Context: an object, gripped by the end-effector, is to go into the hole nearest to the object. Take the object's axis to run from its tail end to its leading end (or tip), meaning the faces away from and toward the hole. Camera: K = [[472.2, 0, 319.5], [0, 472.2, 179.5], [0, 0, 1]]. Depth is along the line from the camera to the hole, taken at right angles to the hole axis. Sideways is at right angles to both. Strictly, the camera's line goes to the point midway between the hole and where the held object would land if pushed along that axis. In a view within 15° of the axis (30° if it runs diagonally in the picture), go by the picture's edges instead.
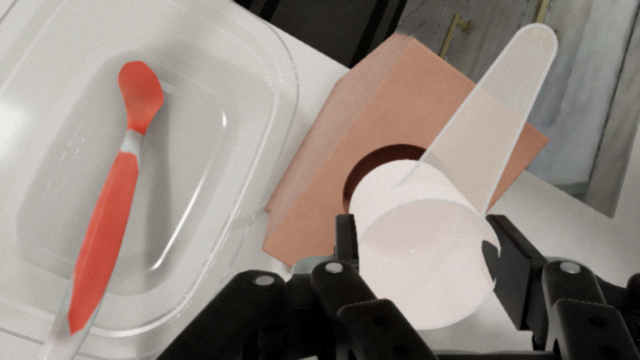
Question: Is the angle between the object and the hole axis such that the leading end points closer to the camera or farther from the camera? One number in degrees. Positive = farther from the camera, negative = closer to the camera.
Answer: 0
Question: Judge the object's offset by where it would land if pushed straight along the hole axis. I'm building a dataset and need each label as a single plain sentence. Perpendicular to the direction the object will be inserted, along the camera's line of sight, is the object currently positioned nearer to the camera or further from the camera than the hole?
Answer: It is positioned further from the camera.
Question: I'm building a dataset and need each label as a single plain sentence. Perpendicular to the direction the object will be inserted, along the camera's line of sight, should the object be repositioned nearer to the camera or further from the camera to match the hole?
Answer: It should be repositioned nearer to the camera.
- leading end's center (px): (401, 208)
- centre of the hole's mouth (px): (398, 198)
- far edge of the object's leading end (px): (419, 250)
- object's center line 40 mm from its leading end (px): (421, 255)
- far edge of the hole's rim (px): (417, 243)
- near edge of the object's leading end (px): (382, 163)
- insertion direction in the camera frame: [0.00, -0.33, 0.94]
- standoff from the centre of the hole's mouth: 3.0 mm
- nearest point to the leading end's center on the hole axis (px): (399, 200)
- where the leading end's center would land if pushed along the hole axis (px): (400, 205)
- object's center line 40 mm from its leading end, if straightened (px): (421, 255)
